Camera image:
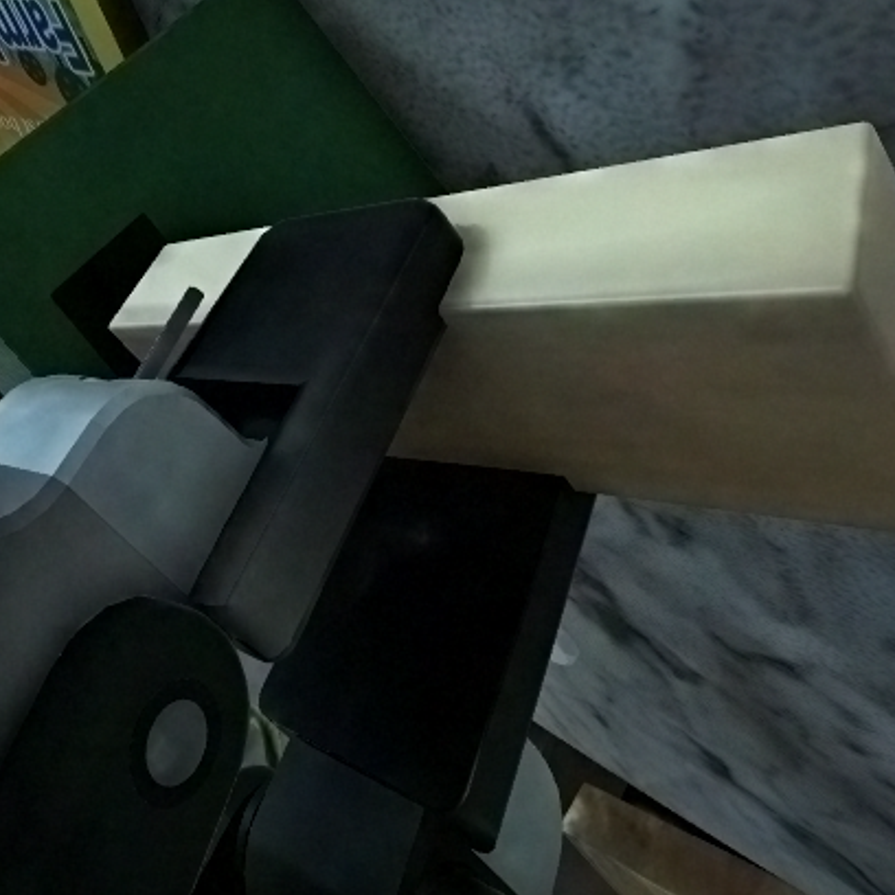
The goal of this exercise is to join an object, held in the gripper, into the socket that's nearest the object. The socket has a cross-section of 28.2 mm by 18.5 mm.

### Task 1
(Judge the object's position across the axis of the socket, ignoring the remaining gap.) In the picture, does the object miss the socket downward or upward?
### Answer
It misses downward in the picture.
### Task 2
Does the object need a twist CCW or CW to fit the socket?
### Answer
It needs an 8° twist CW.
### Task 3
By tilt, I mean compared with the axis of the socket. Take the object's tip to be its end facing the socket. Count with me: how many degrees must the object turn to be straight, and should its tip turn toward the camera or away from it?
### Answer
15 degrees, away from the camera.
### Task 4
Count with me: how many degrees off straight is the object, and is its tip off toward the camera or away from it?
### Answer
15 degrees, toward the camera.
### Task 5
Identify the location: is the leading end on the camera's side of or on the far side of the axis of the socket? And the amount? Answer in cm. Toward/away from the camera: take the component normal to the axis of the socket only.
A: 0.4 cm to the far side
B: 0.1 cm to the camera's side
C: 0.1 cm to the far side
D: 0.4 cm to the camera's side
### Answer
C
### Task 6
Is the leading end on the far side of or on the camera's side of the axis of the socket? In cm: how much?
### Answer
far side, 0.1 cm
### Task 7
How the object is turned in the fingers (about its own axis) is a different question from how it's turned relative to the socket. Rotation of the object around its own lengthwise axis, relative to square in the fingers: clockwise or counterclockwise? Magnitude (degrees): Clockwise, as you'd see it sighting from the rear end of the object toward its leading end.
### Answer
counterclockwise, 1°
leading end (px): (193, 344)
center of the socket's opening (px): (159, 327)
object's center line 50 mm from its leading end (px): (550, 339)
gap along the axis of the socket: 0.9 cm
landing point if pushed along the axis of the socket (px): (169, 345)
